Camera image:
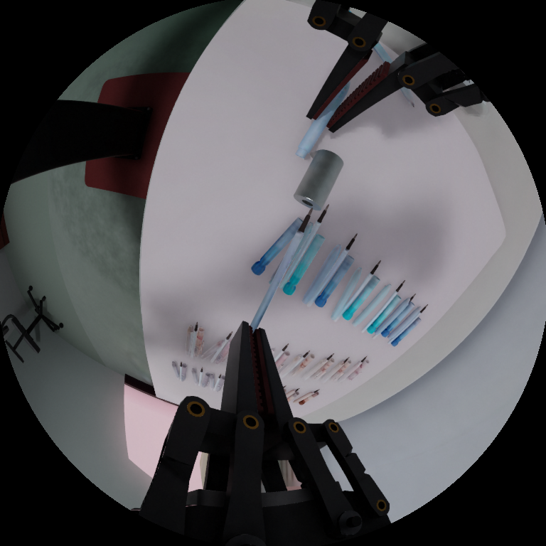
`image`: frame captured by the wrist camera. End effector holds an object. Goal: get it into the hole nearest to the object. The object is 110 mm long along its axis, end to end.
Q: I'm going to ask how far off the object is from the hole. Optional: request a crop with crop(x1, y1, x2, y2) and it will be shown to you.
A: crop(270, 170, 370, 270)
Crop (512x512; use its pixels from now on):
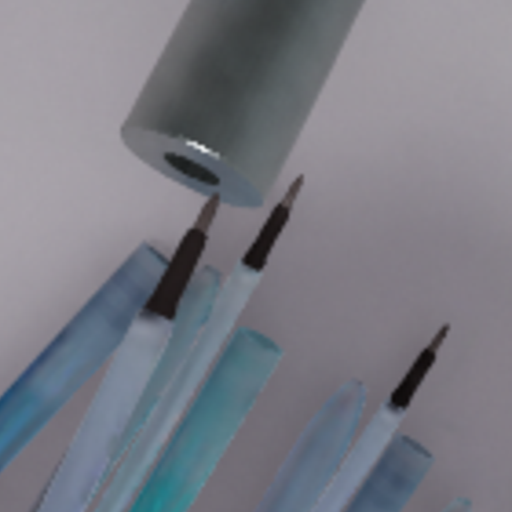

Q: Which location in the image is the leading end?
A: [217, 192]

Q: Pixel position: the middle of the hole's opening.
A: [191, 169]

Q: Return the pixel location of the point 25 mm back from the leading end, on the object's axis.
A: [143, 343]

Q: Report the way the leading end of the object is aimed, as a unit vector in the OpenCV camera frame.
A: [0.44, -0.90, 0.00]

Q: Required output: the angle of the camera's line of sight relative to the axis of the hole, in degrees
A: 75°

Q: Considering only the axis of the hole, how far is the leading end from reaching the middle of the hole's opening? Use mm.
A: 1.7 mm

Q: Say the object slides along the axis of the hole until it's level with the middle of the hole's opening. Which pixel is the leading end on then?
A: [222, 182]

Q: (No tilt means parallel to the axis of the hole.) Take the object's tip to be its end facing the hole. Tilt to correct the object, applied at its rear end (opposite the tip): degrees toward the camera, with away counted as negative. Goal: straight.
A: -8°

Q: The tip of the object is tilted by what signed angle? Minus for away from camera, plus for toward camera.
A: -8°

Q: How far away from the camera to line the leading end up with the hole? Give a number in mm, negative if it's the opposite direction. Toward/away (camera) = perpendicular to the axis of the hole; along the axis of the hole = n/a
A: 1.1

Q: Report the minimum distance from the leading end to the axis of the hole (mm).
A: 5.0 mm
